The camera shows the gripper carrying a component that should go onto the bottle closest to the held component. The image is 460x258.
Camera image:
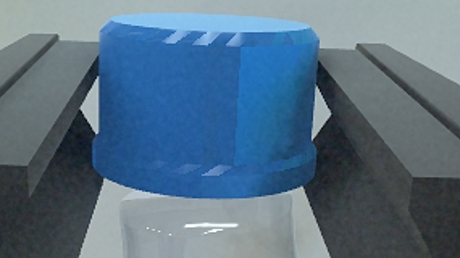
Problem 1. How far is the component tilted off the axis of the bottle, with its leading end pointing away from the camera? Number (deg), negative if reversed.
1

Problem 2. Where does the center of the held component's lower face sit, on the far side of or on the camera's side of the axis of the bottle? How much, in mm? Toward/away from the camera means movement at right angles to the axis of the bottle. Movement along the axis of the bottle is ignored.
0 mm

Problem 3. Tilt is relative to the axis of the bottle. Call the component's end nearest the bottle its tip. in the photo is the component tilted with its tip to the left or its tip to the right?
left

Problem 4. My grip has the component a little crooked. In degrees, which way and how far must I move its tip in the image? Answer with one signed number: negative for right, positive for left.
-6°
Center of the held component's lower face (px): [203, 163]
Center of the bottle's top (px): [205, 199]
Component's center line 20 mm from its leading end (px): [209, 27]
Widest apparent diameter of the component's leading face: 223 px
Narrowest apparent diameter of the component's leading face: 63 px
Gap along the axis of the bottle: 6 mm
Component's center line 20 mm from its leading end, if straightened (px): [193, 27]
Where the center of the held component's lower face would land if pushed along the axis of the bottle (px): [206, 198]
